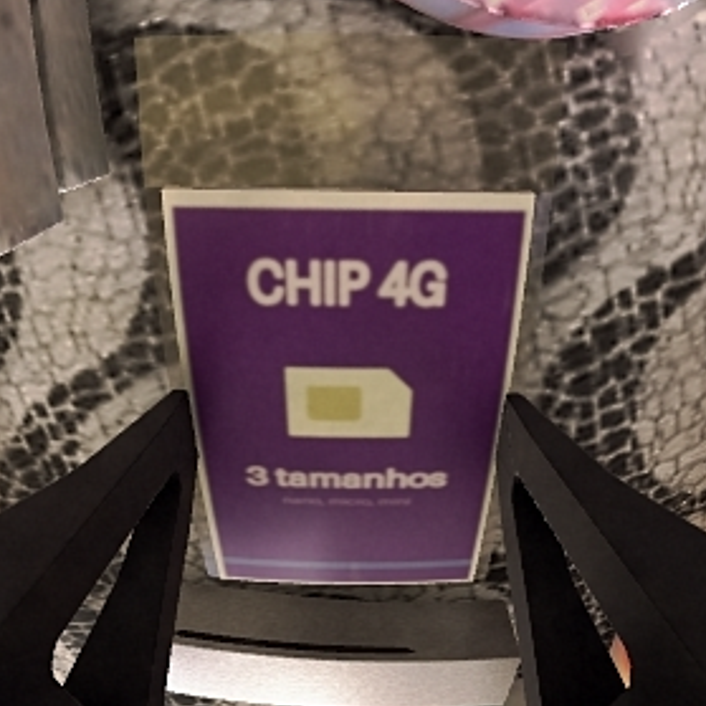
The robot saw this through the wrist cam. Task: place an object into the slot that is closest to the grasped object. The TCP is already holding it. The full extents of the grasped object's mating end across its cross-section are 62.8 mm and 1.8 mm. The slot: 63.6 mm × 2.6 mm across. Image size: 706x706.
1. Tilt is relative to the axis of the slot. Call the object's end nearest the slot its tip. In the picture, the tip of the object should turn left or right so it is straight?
left

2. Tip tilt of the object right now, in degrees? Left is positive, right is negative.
-3°

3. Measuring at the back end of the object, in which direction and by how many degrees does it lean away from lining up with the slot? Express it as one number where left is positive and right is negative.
+3°

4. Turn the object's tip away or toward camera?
toward

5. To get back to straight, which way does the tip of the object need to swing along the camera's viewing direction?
Toward the camera

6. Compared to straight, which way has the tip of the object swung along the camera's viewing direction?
Away from the camera

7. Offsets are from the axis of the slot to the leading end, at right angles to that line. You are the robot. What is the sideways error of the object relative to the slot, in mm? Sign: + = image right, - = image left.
+12.0 mm

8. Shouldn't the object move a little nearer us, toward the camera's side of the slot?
No

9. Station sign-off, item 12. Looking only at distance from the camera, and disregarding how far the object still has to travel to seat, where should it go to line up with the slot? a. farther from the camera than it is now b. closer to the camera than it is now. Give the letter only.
a
